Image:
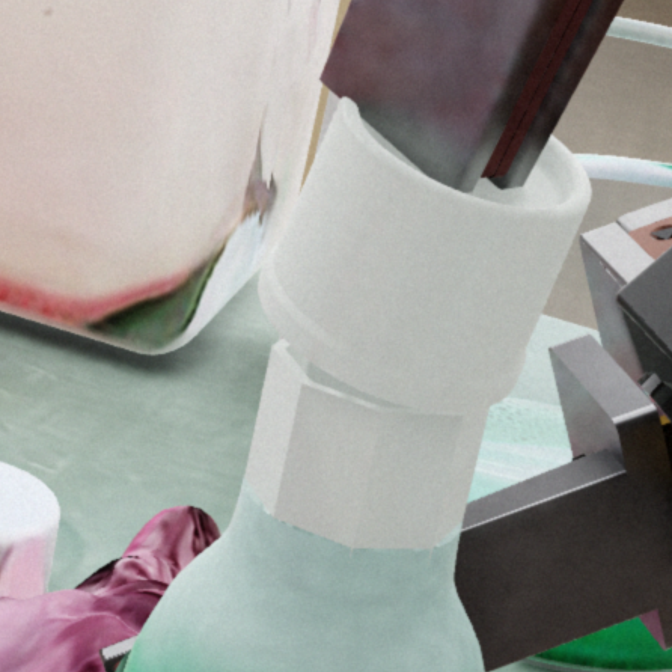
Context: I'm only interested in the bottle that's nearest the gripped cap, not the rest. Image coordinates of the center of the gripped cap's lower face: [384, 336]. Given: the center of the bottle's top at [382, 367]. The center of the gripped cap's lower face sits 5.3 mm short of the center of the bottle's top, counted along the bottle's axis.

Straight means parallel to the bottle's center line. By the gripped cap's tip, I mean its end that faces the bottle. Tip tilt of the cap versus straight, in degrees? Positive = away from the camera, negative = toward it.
+7°

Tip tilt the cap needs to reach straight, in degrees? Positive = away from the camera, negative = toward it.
-7°

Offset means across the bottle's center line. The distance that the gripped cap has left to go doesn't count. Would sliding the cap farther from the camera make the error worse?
No

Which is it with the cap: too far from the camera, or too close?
Too close to the camera, 3.9 mm.

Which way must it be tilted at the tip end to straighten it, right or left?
right

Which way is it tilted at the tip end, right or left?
left

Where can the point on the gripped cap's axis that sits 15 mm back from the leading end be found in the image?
[431, 226]

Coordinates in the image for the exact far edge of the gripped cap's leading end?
[400, 276]

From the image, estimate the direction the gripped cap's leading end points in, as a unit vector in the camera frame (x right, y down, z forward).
[-0.33, 0.85, 0.42]

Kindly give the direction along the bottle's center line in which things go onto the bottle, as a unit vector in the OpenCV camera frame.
[-0.19, 0.94, 0.30]

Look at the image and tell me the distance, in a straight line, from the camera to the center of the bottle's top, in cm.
29.8 cm

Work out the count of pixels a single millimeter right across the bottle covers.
8.7

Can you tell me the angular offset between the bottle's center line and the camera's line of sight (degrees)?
68°

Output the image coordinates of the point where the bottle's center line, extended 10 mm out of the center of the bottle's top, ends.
[400, 287]

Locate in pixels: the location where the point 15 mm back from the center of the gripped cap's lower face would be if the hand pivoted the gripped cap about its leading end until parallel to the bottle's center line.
[411, 213]

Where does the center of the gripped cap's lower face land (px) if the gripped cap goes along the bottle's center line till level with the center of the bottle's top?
[374, 378]
